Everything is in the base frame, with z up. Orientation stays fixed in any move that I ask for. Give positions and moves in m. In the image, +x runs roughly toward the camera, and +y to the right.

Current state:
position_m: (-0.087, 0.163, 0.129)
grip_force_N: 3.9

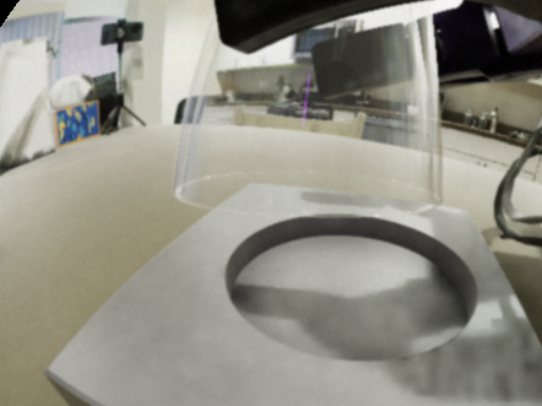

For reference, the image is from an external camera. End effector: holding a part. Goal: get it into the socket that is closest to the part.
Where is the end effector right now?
(-0.087, 0.163, 0.129)

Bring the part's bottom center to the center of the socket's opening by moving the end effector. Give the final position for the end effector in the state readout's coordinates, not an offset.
(-0.085, 0.179, 0.107)
